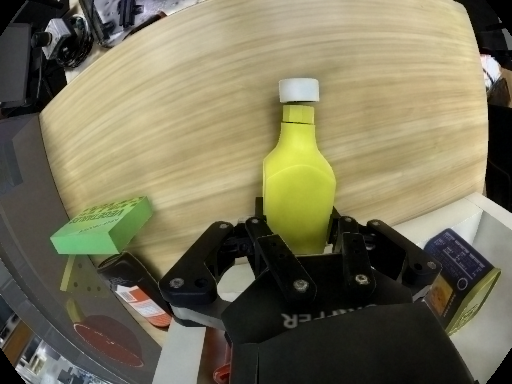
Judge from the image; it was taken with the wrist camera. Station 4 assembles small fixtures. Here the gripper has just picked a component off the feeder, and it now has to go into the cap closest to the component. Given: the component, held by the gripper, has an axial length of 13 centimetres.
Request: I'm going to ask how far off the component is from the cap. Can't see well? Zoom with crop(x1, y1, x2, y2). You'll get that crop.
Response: crop(210, 50, 370, 210)
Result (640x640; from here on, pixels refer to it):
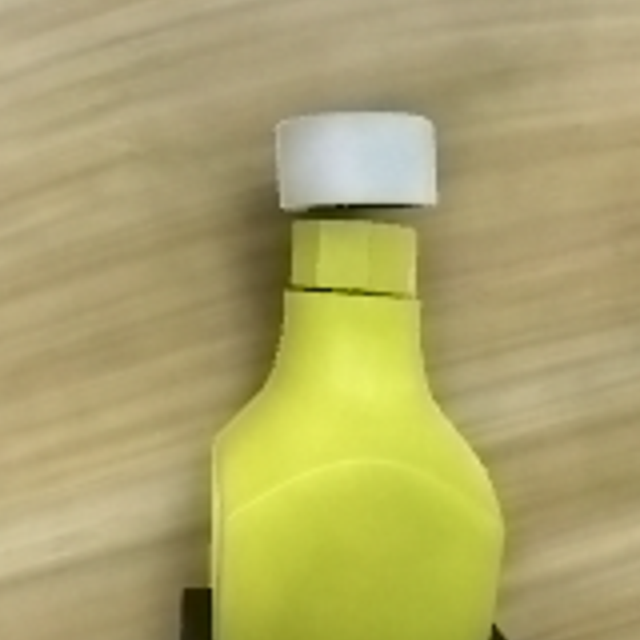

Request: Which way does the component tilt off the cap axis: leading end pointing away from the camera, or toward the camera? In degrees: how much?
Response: away, 4°

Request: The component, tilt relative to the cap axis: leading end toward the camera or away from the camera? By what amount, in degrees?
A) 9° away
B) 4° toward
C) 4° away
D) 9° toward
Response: C

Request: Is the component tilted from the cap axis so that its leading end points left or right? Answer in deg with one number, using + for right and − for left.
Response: 5

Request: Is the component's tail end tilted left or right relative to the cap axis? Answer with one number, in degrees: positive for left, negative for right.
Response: 5

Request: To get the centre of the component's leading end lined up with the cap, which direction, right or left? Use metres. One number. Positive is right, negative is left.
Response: 0.0006

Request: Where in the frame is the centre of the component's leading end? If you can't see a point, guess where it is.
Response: (356,225)

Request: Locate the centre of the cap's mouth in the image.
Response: (358,206)

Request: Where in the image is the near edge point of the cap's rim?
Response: (359,203)

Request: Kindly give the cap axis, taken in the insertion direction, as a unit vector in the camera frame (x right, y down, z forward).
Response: [-0.08, -0.92, -0.38]

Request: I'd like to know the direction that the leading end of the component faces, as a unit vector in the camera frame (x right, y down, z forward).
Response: [0.02, -0.94, -0.34]

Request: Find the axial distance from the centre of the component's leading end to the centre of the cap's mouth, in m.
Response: 0.0034 m

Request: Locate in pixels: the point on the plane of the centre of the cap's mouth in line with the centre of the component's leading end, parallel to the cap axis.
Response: (355,206)

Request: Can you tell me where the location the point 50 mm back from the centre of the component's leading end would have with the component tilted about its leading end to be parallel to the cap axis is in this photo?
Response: (364,500)
